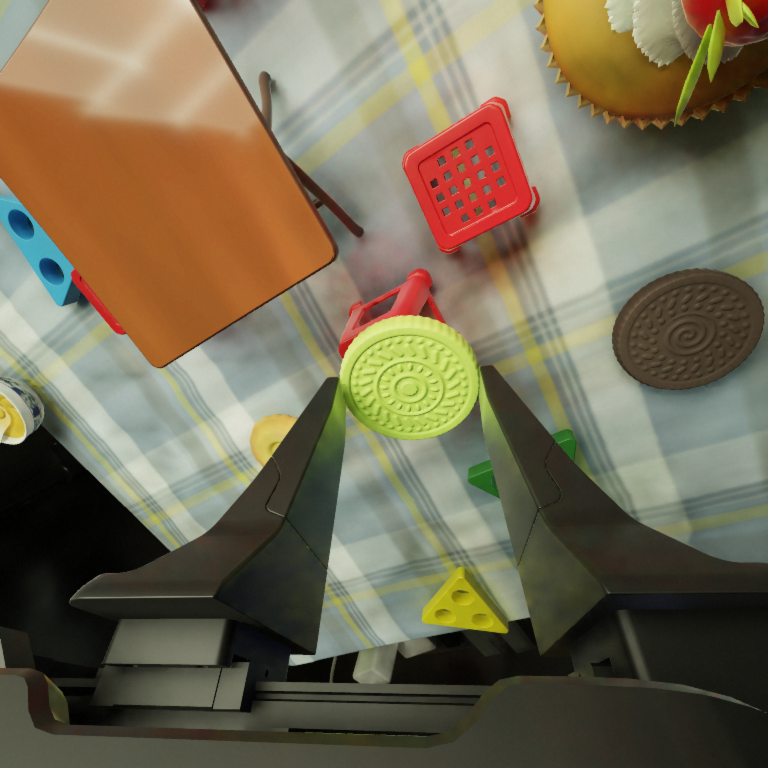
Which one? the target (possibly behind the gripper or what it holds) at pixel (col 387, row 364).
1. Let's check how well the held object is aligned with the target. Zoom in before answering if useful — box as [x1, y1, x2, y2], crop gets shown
[300, 260, 560, 520]
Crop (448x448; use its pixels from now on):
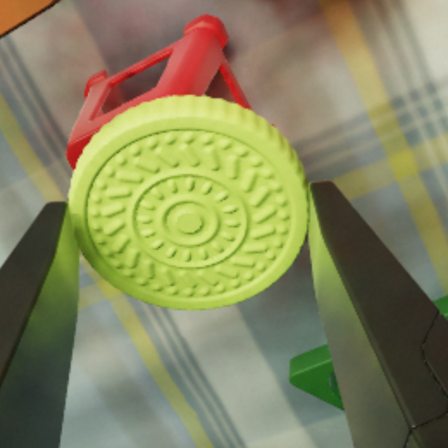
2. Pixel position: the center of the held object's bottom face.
[188, 200]
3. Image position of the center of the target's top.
[150, 179]
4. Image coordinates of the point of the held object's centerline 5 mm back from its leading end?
[188, 215]
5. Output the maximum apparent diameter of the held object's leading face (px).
234
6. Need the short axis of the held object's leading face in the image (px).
195
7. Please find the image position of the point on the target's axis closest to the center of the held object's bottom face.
[142, 195]
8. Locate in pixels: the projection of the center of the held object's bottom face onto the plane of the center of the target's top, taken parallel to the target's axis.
[194, 183]
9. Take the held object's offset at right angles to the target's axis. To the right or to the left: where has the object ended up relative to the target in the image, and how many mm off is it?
To the right, 8.5 mm
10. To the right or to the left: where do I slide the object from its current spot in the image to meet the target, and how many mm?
To the left, 8.5 mm
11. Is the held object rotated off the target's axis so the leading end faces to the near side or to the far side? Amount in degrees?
5° to the near side
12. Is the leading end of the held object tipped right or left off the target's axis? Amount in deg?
11° left
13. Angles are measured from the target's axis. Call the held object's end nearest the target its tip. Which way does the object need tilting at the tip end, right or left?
Right
